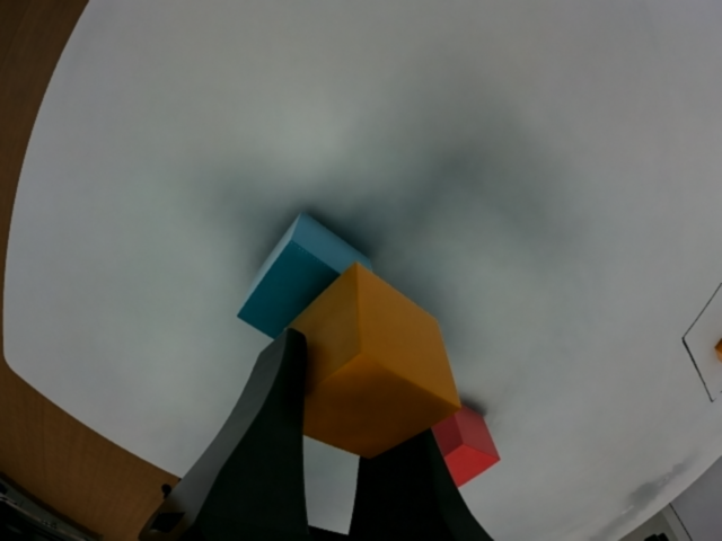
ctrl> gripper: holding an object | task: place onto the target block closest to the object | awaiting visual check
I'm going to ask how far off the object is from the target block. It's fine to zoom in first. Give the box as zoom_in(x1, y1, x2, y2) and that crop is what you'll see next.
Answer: zoom_in(130, 120, 520, 510)
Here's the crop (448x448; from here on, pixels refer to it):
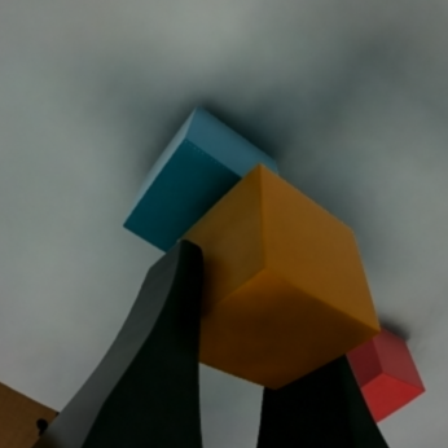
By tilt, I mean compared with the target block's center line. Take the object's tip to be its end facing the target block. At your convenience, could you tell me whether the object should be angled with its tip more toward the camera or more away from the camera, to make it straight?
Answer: Away
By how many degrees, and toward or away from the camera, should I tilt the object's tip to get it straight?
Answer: 9 degrees, away from the camera.
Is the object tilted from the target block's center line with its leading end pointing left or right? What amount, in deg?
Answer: Right, 1°
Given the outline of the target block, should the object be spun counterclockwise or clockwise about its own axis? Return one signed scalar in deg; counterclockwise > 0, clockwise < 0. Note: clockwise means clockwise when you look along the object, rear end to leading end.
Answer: 3
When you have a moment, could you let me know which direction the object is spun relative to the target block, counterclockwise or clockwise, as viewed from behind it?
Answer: Clockwise
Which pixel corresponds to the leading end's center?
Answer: (264, 236)
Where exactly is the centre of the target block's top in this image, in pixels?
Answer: (201, 218)
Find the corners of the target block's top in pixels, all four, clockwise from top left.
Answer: (184, 137), (287, 208), (216, 284), (120, 227)
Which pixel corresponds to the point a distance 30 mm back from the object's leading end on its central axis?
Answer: (269, 312)
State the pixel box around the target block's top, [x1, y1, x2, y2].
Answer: [120, 137, 287, 284]
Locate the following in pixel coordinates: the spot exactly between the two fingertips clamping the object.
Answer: (247, 285)
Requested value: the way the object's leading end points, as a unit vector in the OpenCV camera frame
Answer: [-0.04, -0.56, 0.83]
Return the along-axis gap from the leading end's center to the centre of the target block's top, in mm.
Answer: 8.4 mm
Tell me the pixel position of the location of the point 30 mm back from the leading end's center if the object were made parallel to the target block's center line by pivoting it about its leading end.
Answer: (272, 300)
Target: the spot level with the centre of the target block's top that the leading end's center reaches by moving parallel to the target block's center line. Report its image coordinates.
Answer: (263, 222)
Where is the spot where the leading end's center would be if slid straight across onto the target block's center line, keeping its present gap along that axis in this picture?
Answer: (199, 232)
